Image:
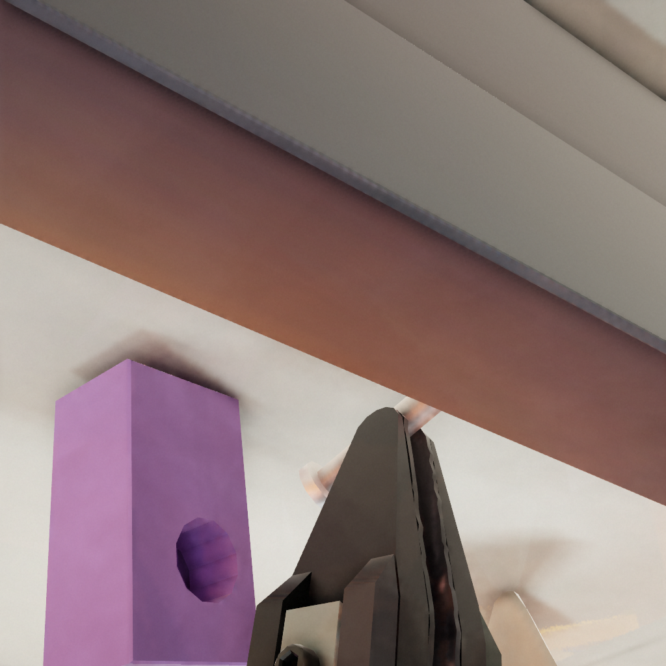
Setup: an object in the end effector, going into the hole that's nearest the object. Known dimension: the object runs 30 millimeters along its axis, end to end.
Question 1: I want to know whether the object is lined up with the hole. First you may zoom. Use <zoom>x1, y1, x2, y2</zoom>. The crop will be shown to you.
<zoom>80, 266, 480, 666</zoom>
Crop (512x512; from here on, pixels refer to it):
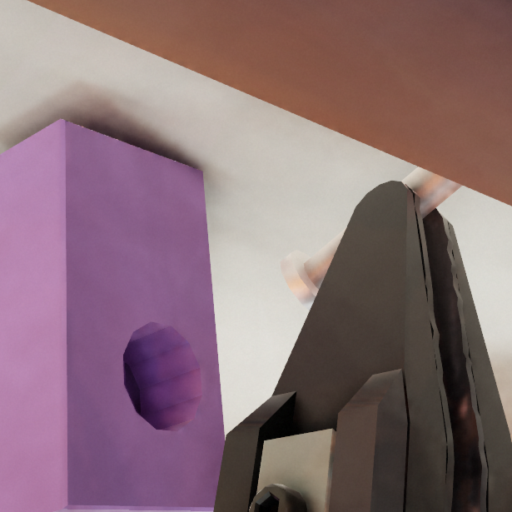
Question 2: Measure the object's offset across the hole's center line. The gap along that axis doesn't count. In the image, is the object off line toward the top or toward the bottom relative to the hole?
Toward the top
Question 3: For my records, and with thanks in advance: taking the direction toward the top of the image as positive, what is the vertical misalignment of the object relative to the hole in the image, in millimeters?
+4.1 mm
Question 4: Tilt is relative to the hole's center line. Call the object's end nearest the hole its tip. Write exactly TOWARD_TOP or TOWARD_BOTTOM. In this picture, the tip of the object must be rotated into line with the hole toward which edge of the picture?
TOWARD_TOP
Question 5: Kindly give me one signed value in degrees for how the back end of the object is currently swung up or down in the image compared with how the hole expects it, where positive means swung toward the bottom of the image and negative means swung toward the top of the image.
-18°
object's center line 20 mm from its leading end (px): (419,193)
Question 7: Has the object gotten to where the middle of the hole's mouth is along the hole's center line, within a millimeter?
no
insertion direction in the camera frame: [-0.78, 0.40, 0.48]
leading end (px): (305,289)
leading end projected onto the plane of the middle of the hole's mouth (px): (156,347)
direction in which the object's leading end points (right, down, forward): [-0.74, 0.65, 0.19]
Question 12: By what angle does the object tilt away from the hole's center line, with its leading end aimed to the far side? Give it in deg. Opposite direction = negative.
-14
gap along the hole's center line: 2.84 cm
